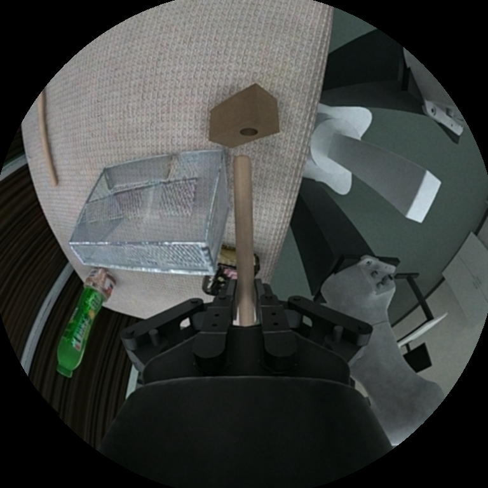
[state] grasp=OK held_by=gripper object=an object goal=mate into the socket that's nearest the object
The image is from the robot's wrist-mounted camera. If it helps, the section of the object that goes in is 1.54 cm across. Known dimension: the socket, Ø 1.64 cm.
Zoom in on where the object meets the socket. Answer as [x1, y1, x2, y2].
[190, 100, 320, 230]
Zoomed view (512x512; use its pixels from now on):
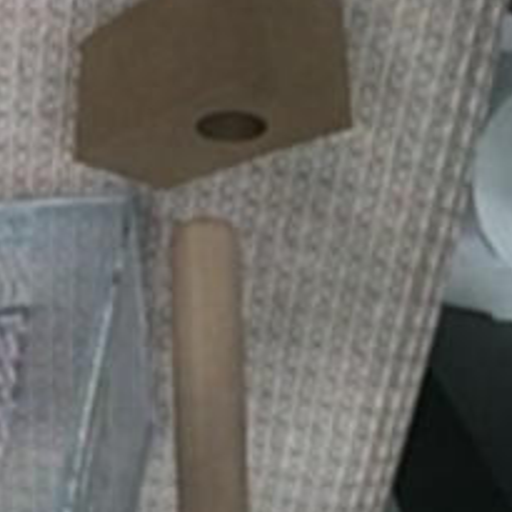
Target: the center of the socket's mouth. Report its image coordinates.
(231, 127)
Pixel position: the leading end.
(204, 221)
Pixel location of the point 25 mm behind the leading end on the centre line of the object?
(207, 331)
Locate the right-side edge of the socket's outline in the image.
(267, 127)
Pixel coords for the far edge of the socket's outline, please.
(230, 142)
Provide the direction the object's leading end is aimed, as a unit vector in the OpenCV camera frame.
[-0.03, -0.99, -0.14]
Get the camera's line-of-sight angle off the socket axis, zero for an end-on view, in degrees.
62
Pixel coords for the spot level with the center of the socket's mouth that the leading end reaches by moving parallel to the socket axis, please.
(203, 118)
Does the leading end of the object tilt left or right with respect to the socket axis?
left
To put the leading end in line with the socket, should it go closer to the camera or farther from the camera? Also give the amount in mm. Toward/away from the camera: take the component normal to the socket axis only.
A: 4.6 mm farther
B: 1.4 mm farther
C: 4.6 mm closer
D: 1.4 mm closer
A
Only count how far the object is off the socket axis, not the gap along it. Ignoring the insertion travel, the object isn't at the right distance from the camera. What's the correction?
Move it farther from the camera.
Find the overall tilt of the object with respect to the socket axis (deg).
2
